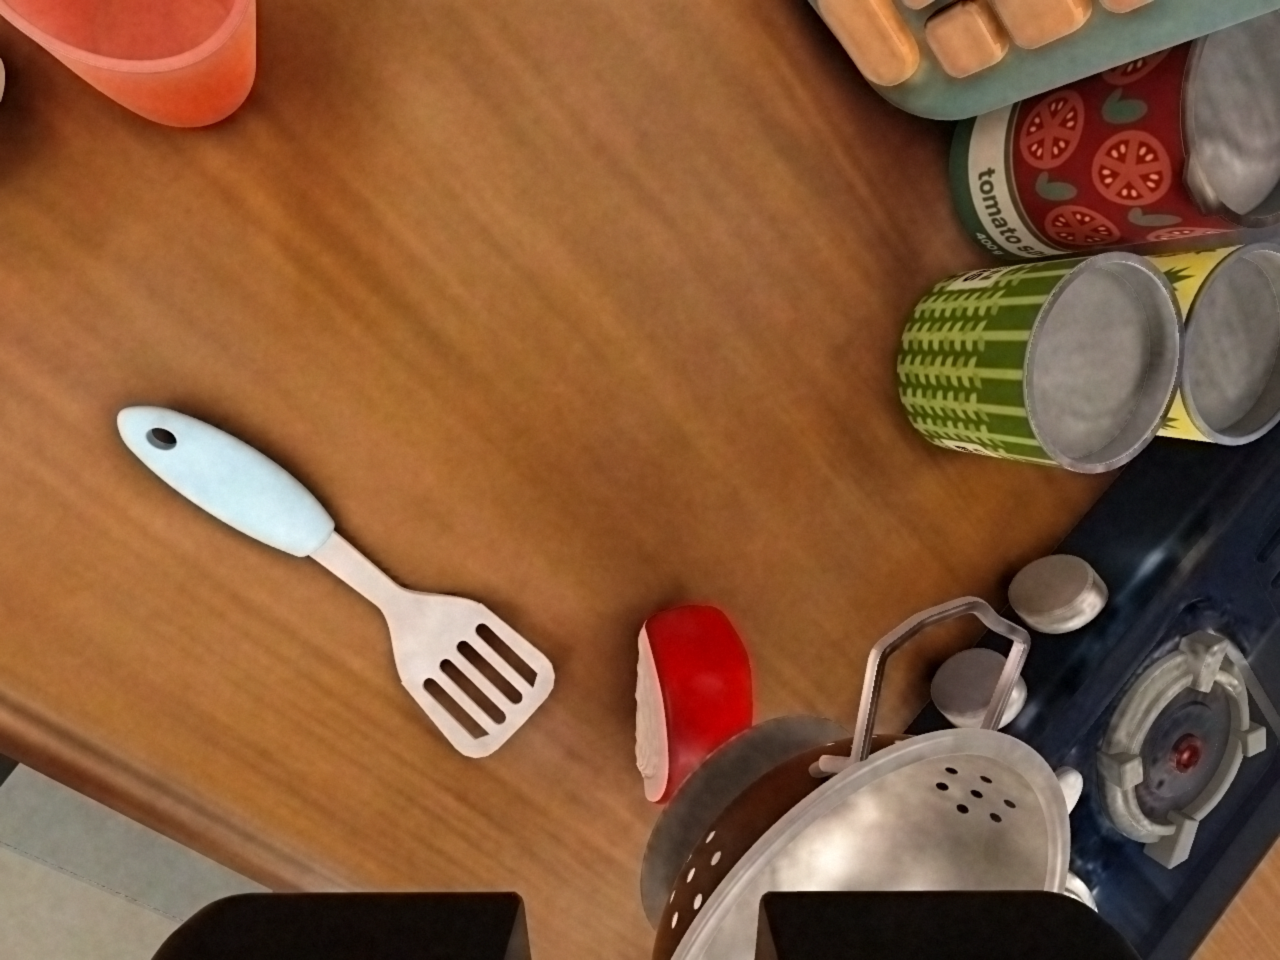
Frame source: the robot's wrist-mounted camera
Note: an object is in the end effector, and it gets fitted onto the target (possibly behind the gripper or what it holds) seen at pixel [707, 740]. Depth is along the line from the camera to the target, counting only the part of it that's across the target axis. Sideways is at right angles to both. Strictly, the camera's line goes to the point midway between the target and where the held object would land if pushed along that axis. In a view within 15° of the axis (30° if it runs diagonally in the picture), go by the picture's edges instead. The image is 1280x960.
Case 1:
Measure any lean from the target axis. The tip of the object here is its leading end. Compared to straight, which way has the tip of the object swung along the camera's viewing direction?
Toward the camera

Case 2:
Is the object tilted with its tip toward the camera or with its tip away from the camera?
It's tilted 7° with its tip toward the camera.

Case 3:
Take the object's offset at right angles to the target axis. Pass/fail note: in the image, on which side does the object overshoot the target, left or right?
Left

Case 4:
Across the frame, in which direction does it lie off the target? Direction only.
left
